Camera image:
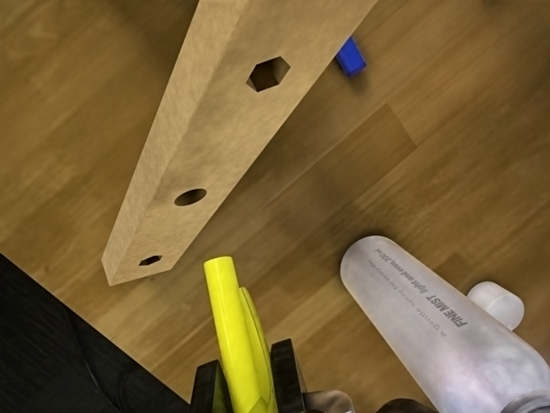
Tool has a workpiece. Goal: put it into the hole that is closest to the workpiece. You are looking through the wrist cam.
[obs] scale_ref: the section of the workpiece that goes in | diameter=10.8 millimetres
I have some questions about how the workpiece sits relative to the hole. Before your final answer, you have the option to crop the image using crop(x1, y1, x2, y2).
crop(90, 140, 360, 410)
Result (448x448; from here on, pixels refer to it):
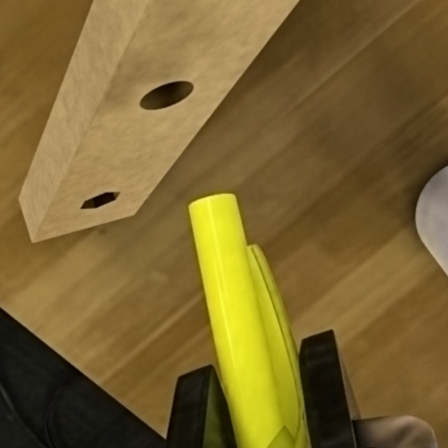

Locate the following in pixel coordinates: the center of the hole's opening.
(167, 95)

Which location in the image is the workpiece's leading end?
(211, 200)

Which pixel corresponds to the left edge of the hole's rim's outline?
(140, 106)

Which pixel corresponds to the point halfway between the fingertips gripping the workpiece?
(264, 393)

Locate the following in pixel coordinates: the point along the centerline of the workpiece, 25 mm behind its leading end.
(236, 313)

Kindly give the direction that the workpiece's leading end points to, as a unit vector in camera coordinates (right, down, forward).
[-0.26, -0.91, 0.31]

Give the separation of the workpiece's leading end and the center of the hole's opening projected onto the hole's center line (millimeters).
31.0

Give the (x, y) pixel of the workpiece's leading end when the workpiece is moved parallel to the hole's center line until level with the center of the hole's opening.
(164, 83)

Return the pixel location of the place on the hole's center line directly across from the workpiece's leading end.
(212, 208)

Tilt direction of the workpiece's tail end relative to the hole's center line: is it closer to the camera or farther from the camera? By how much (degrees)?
1° farther

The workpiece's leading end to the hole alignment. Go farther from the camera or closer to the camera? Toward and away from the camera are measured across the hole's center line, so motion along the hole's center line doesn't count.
Farther

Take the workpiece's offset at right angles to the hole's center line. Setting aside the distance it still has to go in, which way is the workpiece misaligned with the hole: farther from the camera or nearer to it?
Nearer

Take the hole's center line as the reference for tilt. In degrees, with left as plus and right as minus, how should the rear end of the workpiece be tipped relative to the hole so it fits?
-9°

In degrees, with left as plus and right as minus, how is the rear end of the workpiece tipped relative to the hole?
+9°
